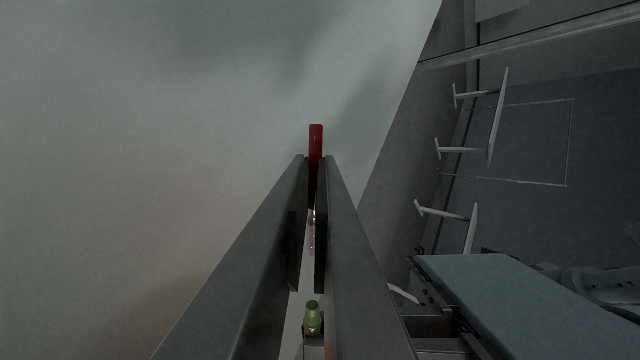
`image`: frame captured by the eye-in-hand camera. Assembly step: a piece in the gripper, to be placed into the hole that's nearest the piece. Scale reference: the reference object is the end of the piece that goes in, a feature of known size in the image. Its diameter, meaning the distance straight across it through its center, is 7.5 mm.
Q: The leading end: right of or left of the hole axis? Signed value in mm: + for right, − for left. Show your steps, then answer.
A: Leading end at (313, 253), hole at (312, 304)
Gap along the axis ≈ 32.4 mm
Pushed straight in, it lands at (312, 302)
Its miss has a component of 0.2 px right
Scale that way ≈ 1.67 px/mm
Offset = 0.2 / 1.67 = 0.1 mm
Final answer: 0.1
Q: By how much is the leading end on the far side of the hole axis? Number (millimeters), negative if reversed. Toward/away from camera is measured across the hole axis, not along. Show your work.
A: Leading end at (313, 253), hole at (312, 304)
Gap along the axis ≈ 32.4 mm
Pushed straight in, it lands at (312, 302)
Its miss has a component of 2.1 px farther from the camera
Scale that way ≈ 1.37 px/mm
Offset = 2.1 / 1.37 = 1.5 mm
Final answer: 1.5
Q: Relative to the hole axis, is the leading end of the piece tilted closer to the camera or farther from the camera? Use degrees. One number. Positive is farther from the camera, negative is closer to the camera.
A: 9
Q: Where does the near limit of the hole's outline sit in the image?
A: (312, 310)
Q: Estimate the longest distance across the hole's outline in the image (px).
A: 12
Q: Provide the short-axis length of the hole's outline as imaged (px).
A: 10
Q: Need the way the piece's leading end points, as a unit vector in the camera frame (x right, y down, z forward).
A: [-0.03, 0.95, 0.31]
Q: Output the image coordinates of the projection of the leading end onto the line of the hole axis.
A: (312, 254)
